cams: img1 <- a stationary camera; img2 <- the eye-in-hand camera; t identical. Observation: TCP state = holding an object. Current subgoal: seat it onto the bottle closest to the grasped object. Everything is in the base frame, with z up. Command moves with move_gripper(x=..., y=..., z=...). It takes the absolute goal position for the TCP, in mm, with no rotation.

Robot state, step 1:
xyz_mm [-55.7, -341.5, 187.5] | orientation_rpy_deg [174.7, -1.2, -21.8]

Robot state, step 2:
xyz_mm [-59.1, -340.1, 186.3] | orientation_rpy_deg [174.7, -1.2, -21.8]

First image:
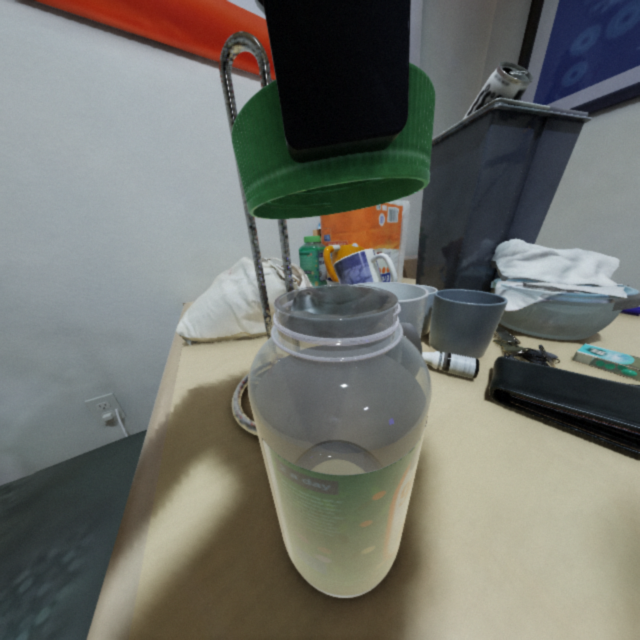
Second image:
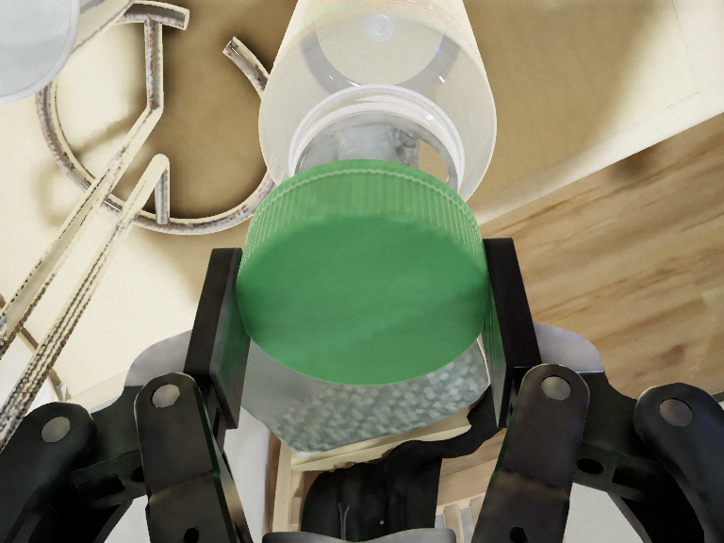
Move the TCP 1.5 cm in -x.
move_gripper(x=-74.1, y=-340.1, z=186.3)
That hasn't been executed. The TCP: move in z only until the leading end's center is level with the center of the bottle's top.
move_gripper(x=-59.1, y=-340.1, z=153.4)
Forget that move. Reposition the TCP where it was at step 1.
move_gripper(x=-55.7, y=-341.5, z=187.5)
